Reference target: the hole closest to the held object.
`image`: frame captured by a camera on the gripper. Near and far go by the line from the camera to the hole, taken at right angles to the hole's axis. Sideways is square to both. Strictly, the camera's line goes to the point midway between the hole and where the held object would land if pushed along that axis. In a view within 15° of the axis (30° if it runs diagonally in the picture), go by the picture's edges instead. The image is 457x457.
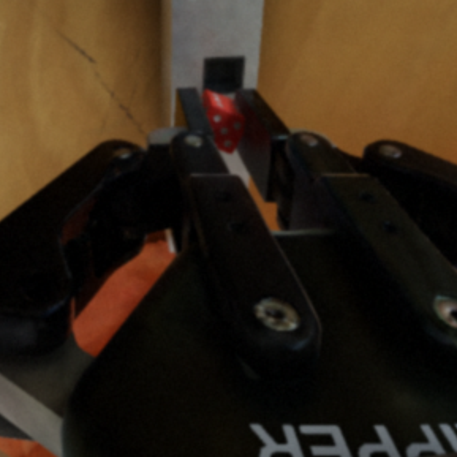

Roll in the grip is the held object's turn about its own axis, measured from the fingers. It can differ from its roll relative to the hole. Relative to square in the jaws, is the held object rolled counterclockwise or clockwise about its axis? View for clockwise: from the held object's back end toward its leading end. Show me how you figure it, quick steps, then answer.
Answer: Across its leading end, its midline runs from [206, 128] to [223, 95]
Square in the fingers, that would run from [213, 129] to [215, 93]
So it's rolled about 22° clockwise
Answer: Clockwise
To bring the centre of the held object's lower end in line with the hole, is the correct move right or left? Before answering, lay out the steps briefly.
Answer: Leading end at [214, 111], hole at [223, 75]
Gap along the axis ≈ 20.2 mm
Pushed straight in, it lands at [202, 86]
Its miss has a component of 23.7 px left
Scale that way ≈ 2.5 px/mm
Offset = 23.7 / 2.5 = 9.5 mm
Answer: Right
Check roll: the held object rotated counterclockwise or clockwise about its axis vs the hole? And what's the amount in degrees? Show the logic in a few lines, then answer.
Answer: Across its leading end, its midline runs from [206, 128] to [223, 95]
Matched to the hole, that would run from [214, 129] to [214, 93]
So it's rolled about 25° clockwise
Answer: 25° clockwise
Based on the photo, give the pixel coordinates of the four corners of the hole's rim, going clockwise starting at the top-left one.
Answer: [205, 59], [243, 57], [241, 91], [204, 93]
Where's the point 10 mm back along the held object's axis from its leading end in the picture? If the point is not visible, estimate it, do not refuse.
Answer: [220, 125]
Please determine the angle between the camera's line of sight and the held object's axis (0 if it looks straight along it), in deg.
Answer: 29
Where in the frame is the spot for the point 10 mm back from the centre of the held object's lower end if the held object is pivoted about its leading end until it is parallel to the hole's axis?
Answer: [221, 126]
